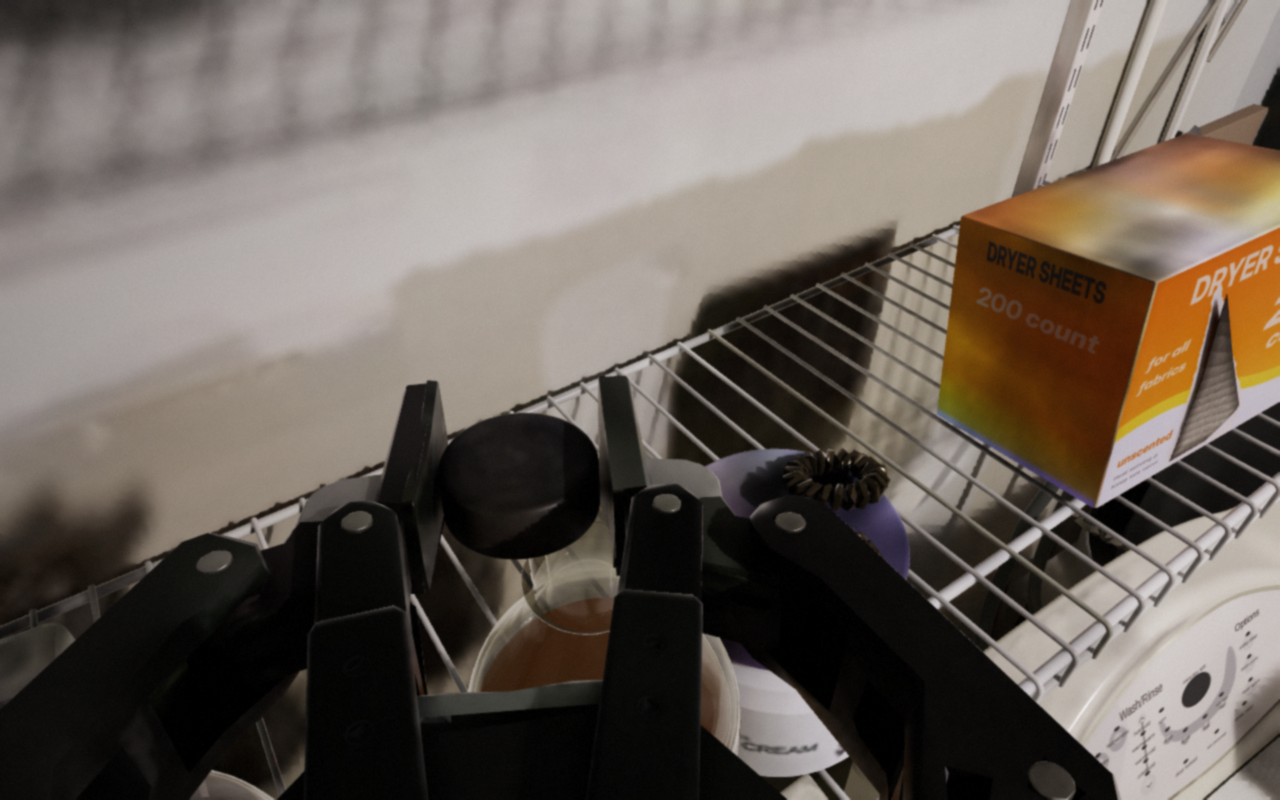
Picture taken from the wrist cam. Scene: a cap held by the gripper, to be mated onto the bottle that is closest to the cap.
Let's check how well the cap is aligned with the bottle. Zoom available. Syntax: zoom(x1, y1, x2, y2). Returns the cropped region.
zoom(320, 330, 740, 750)
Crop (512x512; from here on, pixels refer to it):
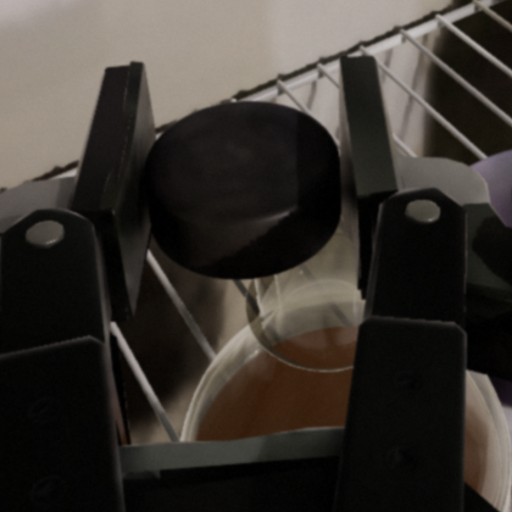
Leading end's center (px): [247, 210]
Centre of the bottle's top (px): [324, 250]
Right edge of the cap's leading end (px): [340, 201]
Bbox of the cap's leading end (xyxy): [150, 150, 340, 280]
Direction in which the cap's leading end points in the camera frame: [-0.03, 0.81, 0.59]
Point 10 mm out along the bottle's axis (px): [321, 208]
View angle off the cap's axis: 47°
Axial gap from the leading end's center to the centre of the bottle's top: 10.4 mm
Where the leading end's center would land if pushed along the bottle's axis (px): [254, 253]
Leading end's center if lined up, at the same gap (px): [320, 207]

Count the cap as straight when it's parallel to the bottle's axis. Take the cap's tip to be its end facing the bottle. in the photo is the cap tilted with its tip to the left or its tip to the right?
left

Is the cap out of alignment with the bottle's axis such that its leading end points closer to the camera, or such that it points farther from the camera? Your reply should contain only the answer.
Closer

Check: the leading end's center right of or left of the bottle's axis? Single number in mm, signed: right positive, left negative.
-11.7
